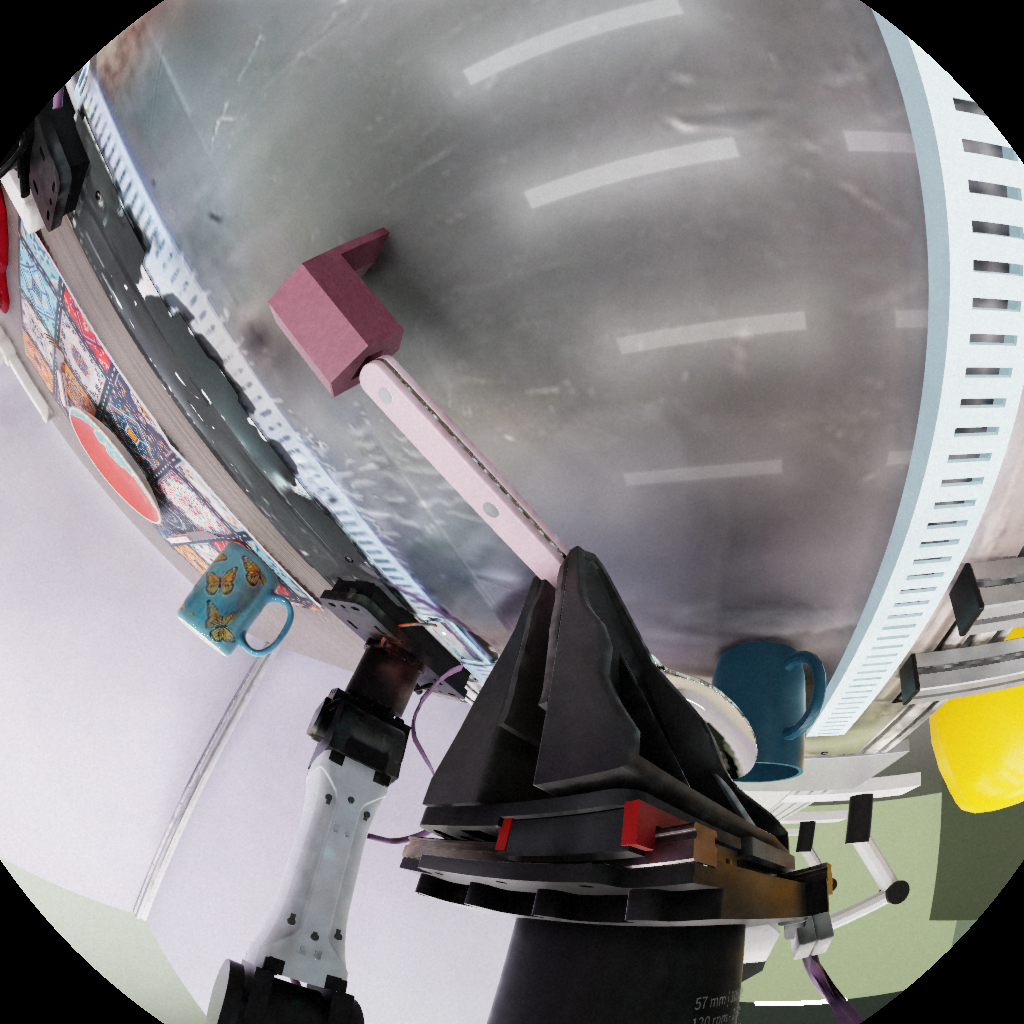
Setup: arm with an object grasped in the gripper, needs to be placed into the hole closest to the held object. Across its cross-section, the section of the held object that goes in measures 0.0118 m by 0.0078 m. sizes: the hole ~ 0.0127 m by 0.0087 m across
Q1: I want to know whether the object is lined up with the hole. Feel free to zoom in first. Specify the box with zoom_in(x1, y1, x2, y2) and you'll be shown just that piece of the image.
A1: zoom_in(320, 310, 480, 470)
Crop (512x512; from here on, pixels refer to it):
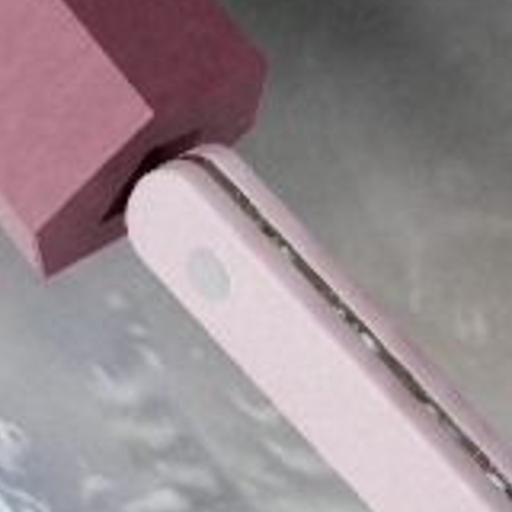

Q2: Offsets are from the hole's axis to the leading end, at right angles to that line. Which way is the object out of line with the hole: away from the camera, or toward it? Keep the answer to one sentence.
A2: It is out of line toward the camera.

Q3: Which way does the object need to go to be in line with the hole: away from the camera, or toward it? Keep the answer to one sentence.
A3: It needs to go away from the camera.

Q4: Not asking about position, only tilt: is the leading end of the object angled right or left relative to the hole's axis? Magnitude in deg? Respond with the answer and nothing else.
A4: 3 deg left

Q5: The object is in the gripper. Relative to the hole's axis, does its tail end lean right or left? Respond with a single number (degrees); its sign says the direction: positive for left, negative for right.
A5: -3

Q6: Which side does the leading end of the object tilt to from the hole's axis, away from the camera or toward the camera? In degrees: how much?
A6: 3 deg away

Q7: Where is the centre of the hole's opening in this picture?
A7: [151, 174]

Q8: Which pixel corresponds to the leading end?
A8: [158, 173]

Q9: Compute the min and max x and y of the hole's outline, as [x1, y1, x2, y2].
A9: [97, 123, 208, 225]

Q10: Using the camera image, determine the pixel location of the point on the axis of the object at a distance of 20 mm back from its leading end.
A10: [296, 325]

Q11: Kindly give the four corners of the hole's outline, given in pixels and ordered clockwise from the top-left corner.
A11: [147, 151], [208, 123], [155, 195], [97, 225]

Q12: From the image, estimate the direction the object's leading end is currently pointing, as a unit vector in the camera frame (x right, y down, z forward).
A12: [-0.67, -0.73, -0.17]

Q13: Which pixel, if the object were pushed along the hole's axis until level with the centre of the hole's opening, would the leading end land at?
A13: [140, 151]
